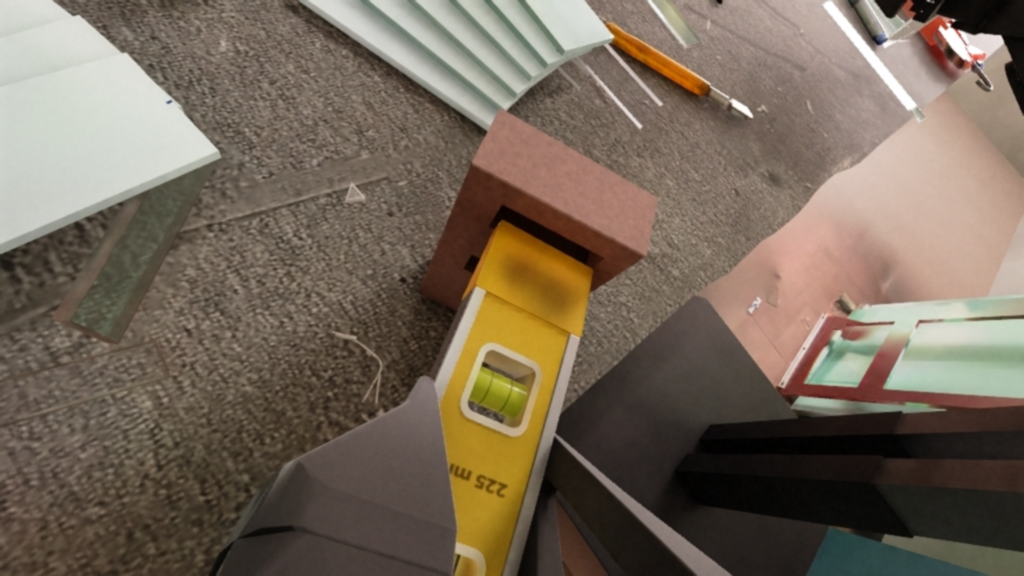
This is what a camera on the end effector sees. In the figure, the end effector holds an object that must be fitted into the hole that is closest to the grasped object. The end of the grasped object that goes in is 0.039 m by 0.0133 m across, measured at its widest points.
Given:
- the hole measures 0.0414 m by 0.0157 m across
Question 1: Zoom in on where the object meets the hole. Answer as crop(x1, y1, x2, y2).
crop(360, 150, 780, 570)
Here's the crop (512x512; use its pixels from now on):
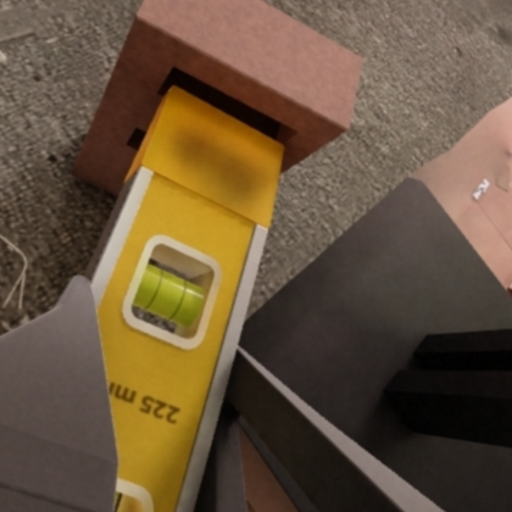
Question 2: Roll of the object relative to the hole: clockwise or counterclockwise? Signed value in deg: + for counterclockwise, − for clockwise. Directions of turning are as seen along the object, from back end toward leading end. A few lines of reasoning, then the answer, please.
Across its leading end, its midline runs from [168, 90] to [277, 149]
Matched to the hole, that would run from [167, 91] to [279, 148]
So it's rolled about 2° clockwise
Answer: -2
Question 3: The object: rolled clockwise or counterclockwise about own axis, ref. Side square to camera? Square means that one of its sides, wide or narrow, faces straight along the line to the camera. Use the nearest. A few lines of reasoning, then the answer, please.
Across its leading end, its midline runs from [168, 90] to [277, 149]
Square to the camera, that would run from [164, 99] to [285, 142]
So it's rolled about 16° clockwise
Answer: clockwise
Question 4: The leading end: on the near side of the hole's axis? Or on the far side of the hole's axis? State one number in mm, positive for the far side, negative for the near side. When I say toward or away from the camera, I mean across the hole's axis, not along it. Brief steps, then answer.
Leading end at [224, 120], hole at [226, 112]
Gap along the axis ≈ 1.4 mm
Pushed straight in, it lands at [225, 117]
Its miss has a component of 4.8 px to the far side
Scale that way ≈ 1.9 px/mm
Offset = 4.8 / 1.9 = 2.5 mm
Answer: 2.5
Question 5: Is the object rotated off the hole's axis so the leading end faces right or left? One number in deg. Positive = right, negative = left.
0
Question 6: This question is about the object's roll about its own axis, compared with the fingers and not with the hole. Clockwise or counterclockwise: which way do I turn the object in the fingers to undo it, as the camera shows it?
clockwise
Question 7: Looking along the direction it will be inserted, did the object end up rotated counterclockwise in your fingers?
Yes
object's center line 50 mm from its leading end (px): [170, 273]
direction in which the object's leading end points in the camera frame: [0.31, -0.83, 0.46]
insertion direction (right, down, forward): [0.31, -0.83, 0.46]
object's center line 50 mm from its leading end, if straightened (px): [170, 273]
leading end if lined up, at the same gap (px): [224, 115]
